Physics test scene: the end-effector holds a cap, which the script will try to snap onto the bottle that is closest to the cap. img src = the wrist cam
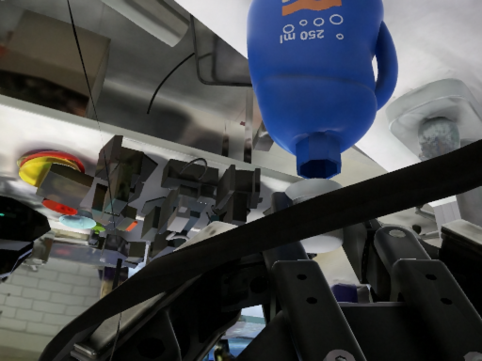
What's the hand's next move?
Swing the cap's back end 2° to the left, pivoting on its leading end. Shift the cap 2.5 mm to the right and 1.9 mm toward the viewer. Then push it straight on.
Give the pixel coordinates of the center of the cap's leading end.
[314, 192]
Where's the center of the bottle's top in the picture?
[318, 169]
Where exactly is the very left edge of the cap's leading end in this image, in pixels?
[283, 195]
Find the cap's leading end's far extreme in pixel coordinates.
[315, 206]
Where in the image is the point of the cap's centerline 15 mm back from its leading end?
[317, 225]
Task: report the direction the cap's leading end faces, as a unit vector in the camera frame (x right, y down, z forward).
[0.01, -0.86, 0.51]
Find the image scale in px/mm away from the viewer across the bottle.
1.2
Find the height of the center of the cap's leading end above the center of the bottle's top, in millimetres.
10.1 mm
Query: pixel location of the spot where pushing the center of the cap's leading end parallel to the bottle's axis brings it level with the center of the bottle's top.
[312, 172]
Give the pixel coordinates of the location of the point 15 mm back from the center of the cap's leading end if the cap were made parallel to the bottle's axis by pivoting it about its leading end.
[315, 225]
